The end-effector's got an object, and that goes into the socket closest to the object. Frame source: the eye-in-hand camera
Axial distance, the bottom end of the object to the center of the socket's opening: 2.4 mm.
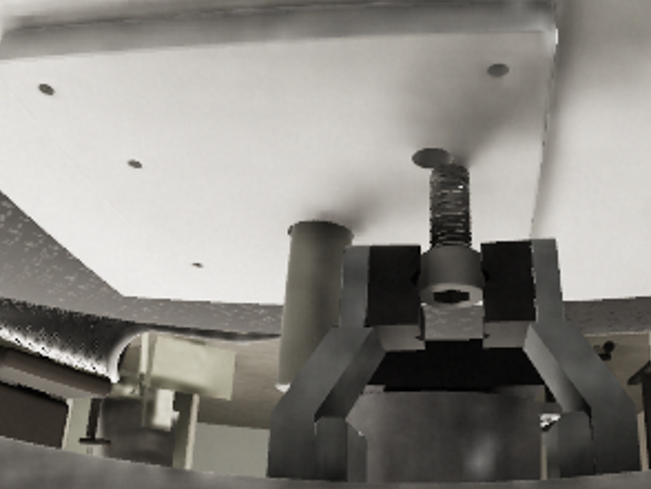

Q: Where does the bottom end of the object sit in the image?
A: [449, 173]

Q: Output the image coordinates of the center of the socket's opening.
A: [432, 159]

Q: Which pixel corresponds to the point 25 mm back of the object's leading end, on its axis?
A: [451, 281]

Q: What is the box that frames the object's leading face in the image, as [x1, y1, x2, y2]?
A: [429, 162, 469, 183]

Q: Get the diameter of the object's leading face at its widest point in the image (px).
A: 40 px

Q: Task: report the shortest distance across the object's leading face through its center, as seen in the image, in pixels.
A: 22 px

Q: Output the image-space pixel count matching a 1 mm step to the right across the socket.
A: 4.8

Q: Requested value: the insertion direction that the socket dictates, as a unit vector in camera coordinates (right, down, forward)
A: [0.01, -0.81, 0.58]

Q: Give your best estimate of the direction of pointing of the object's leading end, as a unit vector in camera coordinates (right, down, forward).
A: [0.00, -0.78, 0.63]

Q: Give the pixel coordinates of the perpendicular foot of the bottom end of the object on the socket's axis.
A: [432, 168]

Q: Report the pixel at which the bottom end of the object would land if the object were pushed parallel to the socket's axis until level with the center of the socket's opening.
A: [449, 163]

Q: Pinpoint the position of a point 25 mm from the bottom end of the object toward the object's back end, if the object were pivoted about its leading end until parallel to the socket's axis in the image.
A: [450, 284]

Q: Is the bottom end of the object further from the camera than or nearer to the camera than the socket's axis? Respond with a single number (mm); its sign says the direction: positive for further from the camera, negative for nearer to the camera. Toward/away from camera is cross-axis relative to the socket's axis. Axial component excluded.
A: 1.8

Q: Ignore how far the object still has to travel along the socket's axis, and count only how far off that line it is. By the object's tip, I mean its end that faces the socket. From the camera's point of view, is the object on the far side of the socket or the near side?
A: The far side

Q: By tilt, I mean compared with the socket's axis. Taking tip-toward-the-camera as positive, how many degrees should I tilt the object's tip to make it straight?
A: 3.4 degrees
